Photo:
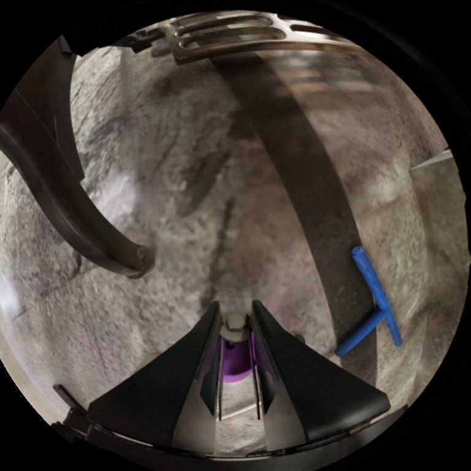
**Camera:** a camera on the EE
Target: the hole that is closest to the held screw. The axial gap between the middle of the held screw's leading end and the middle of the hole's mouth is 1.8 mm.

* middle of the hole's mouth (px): [229, 344]
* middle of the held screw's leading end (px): [232, 341]
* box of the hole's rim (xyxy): [224, 340, 235, 349]
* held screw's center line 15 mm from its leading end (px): [234, 331]
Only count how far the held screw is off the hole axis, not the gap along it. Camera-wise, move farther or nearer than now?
Nearer
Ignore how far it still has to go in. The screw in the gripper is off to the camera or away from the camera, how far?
Away from the camera, 1.7 mm.
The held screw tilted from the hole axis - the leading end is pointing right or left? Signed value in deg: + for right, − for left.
0
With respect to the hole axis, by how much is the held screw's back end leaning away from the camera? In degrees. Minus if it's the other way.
1
